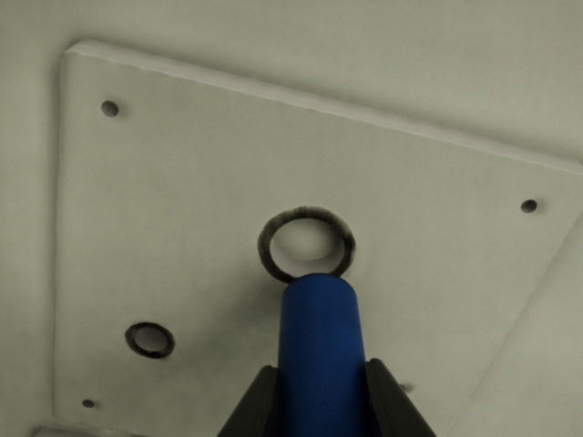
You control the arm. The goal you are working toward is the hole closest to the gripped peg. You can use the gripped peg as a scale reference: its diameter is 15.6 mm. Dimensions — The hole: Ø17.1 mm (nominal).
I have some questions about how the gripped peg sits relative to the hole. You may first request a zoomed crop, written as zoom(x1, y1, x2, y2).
zoom(160, 117, 480, 437)
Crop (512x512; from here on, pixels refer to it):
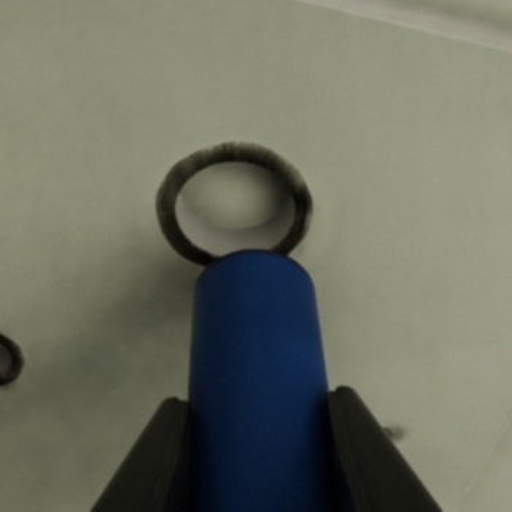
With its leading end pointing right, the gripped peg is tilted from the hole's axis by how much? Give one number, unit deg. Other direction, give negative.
-1
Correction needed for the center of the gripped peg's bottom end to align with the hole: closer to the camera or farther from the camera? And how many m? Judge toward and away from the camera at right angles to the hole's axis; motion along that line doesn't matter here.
closer, 0.0015 m
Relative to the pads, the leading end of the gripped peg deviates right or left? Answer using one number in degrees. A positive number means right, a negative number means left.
0
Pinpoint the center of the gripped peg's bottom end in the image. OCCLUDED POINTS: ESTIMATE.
[253, 296]
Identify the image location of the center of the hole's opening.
[234, 212]
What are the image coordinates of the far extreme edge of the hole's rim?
[235, 260]
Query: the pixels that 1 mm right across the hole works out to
7.0
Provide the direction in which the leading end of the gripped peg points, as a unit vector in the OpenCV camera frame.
[0.01, -0.51, 0.86]
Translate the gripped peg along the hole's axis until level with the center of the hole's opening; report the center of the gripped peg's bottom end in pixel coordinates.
[251, 221]
